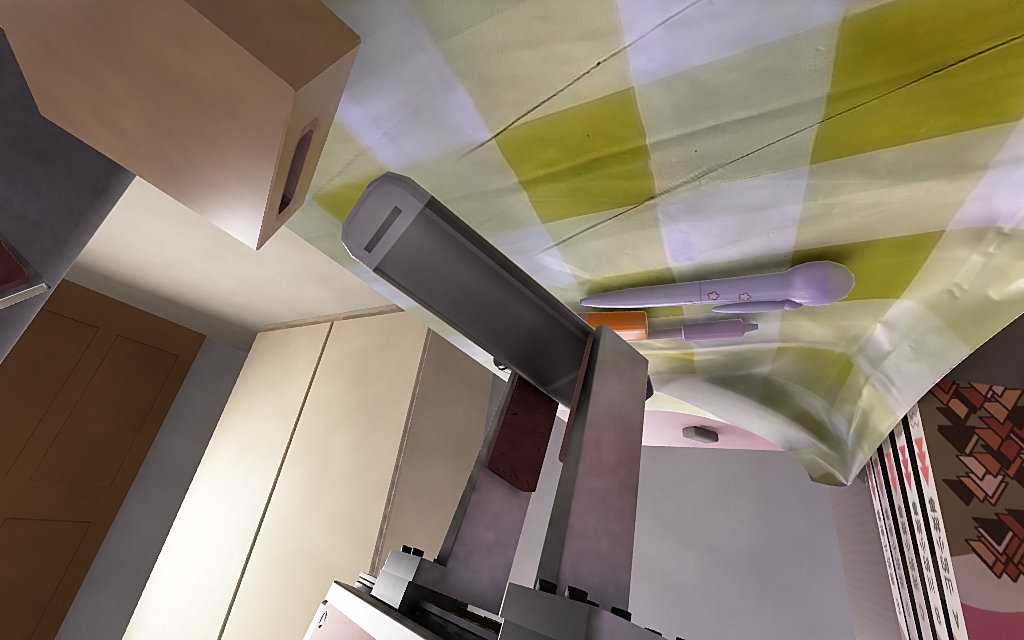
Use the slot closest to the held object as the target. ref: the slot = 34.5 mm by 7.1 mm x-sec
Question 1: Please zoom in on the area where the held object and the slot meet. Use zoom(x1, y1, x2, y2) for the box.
zoom(120, 0, 630, 510)
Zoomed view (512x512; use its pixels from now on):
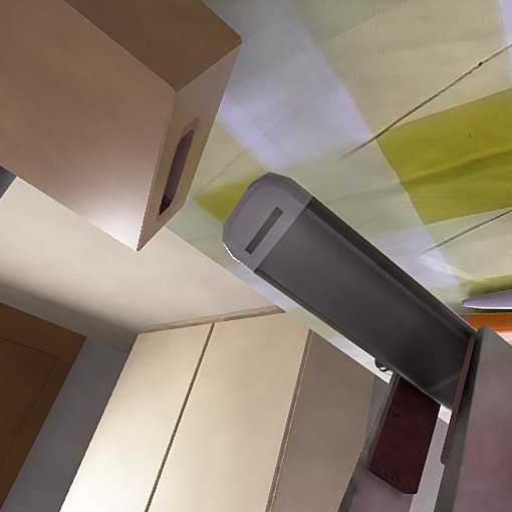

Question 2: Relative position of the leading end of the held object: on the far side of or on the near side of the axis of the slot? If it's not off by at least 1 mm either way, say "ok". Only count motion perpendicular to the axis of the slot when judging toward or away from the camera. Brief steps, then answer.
Leading end at (237, 203), slot at (174, 176)
Gap along the axis ≈ 15.3 mm
Pushed straight in, it lands at (186, 165)
Its miss has a component of 2.9 px to the far side
Scale that way ≈ 0.96 px/mm
Offset = 2.9 / 0.96 = 3.0 mm
Answer: far side

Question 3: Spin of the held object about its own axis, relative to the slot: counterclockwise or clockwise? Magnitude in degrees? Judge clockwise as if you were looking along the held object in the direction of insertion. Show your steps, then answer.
Across its leading end, its midline runs from (219, 232) to (258, 171)
Matched to the slot, that would run from (225, 225) to (252, 178)
So it's rolled about 15° clockwise
Answer: clockwise, 15°

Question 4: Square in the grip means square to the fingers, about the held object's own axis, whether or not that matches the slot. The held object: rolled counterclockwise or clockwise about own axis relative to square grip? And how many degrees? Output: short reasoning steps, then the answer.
Across its leading end, its midline runs from (219, 232) to (258, 171)
Square in the fingers, that would run from (224, 226) to (253, 177)
So it's rolled about 14° clockwise
Answer: clockwise, 14°

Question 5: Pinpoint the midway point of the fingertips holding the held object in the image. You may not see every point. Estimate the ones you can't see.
(457, 363)

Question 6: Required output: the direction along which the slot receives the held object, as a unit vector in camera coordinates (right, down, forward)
[-0.75, -0.56, -0.35]

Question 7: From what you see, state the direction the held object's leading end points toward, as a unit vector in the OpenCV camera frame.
[-0.74, -0.57, -0.35]
